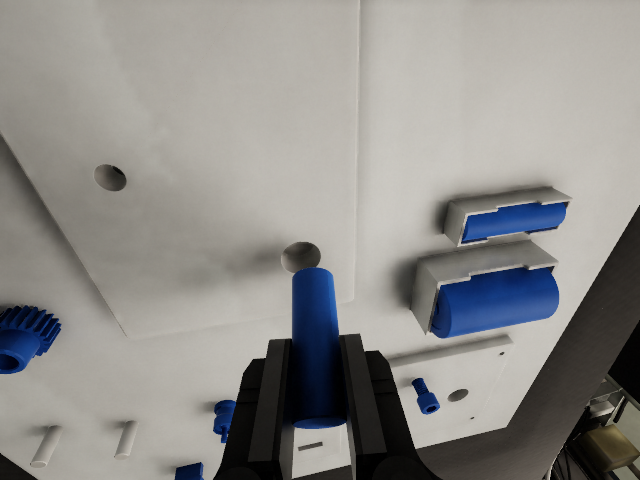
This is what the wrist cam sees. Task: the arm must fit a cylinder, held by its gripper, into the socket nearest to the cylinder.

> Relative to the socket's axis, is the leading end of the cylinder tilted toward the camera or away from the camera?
toward
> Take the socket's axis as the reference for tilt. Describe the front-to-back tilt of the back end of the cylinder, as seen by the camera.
Leaning away from the camera
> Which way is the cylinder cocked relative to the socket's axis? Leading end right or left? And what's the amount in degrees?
9 deg right
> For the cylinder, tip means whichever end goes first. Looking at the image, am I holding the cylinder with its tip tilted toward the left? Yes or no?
No
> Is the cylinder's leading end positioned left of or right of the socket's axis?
right
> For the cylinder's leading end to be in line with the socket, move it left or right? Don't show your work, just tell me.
left
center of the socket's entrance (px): (301,258)
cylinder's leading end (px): (312,278)
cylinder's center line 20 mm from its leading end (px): (315,326)
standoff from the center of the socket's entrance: 14.0 mm
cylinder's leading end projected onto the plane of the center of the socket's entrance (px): (307,257)
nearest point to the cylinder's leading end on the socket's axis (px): (305,279)
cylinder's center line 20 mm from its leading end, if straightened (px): (322,317)
